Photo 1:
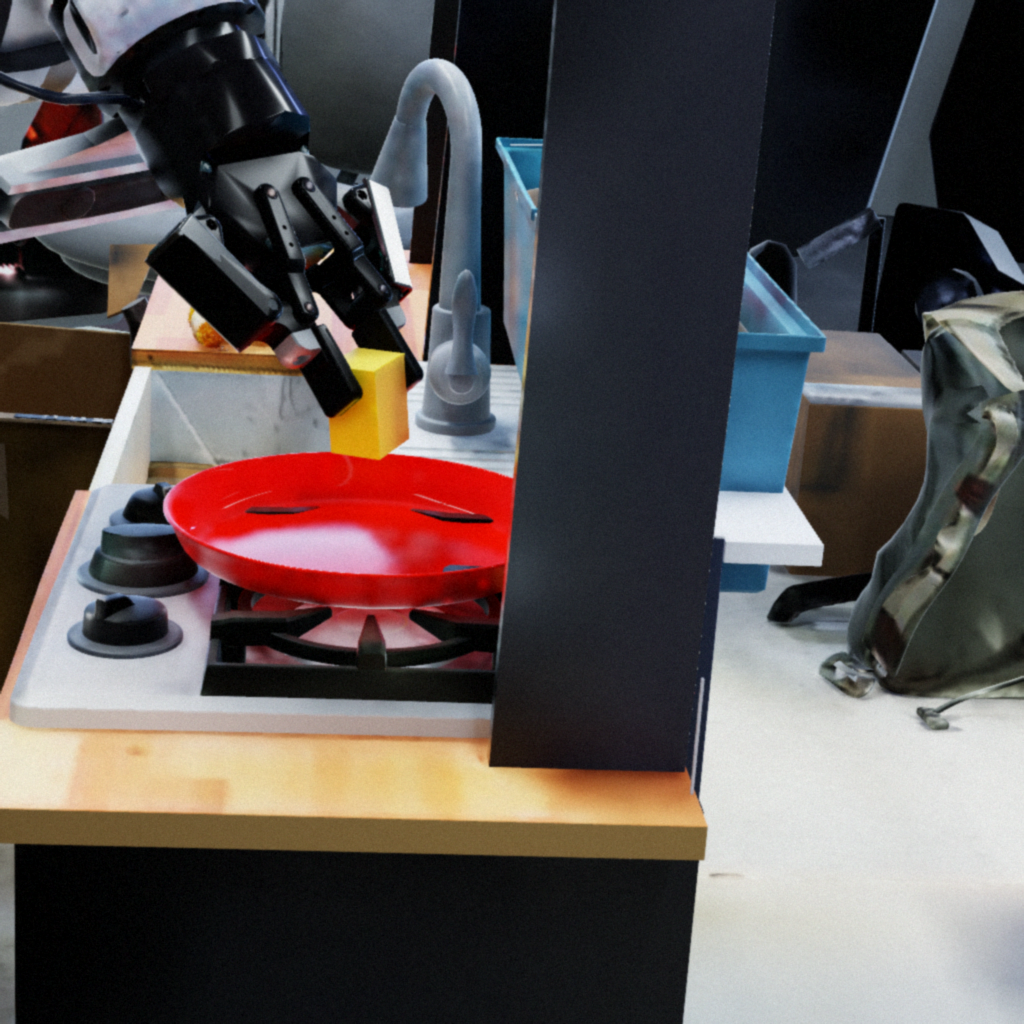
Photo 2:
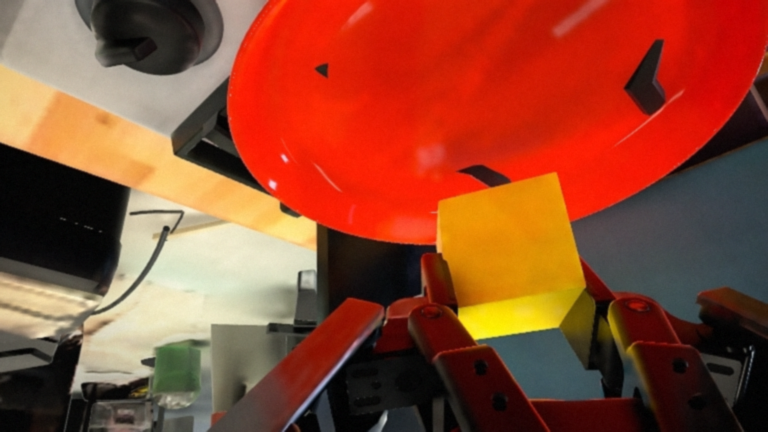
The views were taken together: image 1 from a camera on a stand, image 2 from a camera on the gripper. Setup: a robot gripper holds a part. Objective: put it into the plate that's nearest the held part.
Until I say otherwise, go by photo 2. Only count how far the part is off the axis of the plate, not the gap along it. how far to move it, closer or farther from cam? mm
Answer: closer, 1.5 mm
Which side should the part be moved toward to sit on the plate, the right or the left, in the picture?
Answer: right
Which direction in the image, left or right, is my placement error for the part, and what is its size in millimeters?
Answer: Left, 1.4 mm
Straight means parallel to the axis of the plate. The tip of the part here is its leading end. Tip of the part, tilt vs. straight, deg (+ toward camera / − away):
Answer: -6°
